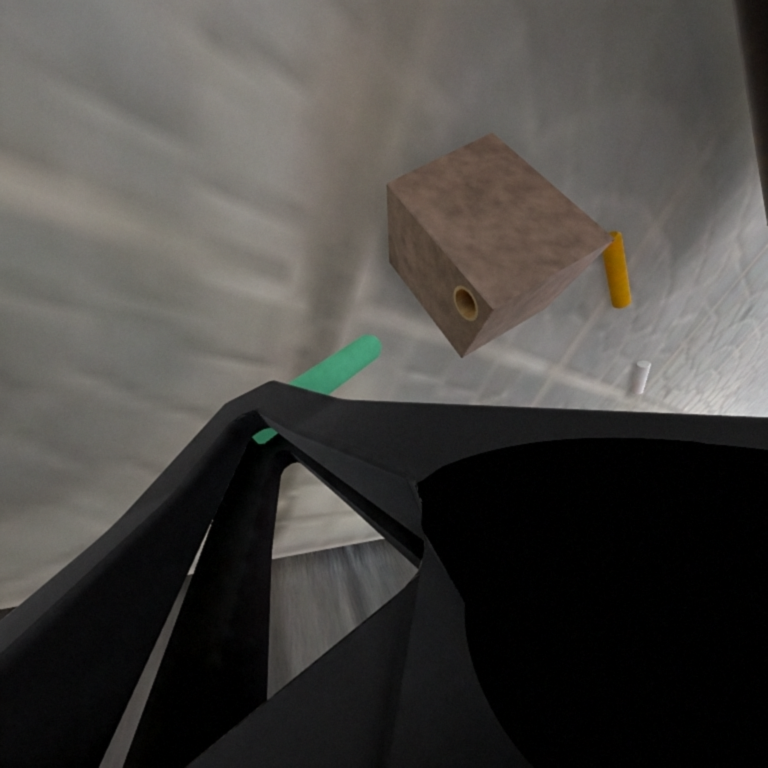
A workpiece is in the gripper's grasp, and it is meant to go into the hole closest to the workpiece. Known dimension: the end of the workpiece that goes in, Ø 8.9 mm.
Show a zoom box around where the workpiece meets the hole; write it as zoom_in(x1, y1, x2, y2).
zoom_in(250, 240, 520, 510)
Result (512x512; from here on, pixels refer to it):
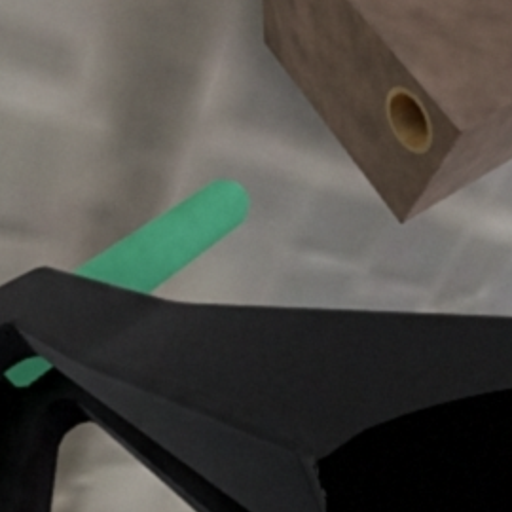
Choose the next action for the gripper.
Swing the workpiece's rear end 5 deg toward the top of the picture and 19 deg to the far side, pivoting on its leading end. Move the workpiece 3 mm toward the bottom of the picture and 5 mm to the near side. Then push it straight in.
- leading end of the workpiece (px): (239, 194)
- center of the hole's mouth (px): (408, 120)
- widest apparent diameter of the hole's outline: 59 px
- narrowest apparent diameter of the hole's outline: 32 px
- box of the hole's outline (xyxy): [389, 92, 427, 147]
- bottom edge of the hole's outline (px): (420, 147)
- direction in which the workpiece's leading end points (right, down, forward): [0.71, -0.57, 0.40]
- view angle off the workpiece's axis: 62 deg
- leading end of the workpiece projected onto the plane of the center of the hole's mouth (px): (386, 112)
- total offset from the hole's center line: 6 mm
